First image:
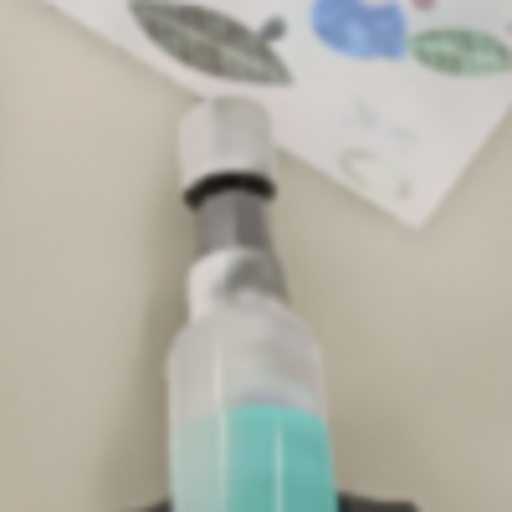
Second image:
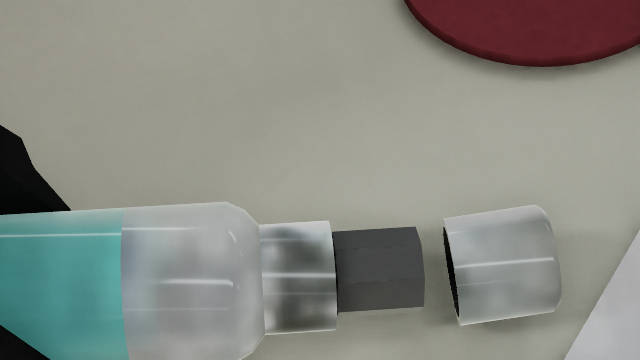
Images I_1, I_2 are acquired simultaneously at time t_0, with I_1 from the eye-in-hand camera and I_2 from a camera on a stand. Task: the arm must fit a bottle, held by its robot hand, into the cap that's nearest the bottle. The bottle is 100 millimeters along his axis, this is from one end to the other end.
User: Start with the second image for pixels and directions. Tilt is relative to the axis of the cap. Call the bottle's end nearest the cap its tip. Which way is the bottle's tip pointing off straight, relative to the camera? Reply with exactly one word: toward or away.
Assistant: away
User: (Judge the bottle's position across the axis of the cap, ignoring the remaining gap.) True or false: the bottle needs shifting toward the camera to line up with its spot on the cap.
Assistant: False
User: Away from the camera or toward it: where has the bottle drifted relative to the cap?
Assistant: Toward it
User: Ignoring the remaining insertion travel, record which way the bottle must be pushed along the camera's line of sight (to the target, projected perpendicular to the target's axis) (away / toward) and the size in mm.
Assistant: Away, 3 mm
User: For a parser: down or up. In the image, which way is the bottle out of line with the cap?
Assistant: up
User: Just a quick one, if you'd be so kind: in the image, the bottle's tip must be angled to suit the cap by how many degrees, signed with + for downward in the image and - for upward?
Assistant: -5°
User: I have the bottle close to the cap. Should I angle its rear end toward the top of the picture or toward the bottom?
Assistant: Bottom
